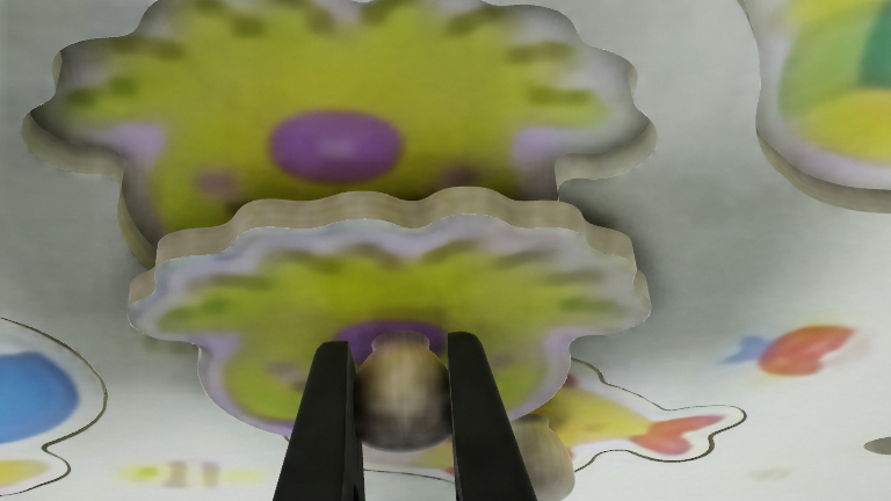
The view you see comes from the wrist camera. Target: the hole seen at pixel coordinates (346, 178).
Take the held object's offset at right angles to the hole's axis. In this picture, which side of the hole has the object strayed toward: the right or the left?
It has strayed toward the right.
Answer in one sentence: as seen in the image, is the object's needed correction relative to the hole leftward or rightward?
Its needed correction is leftward.
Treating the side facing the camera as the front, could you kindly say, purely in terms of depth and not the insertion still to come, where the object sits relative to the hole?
Behind it
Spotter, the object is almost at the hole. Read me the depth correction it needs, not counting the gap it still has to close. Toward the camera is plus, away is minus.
+24 mm
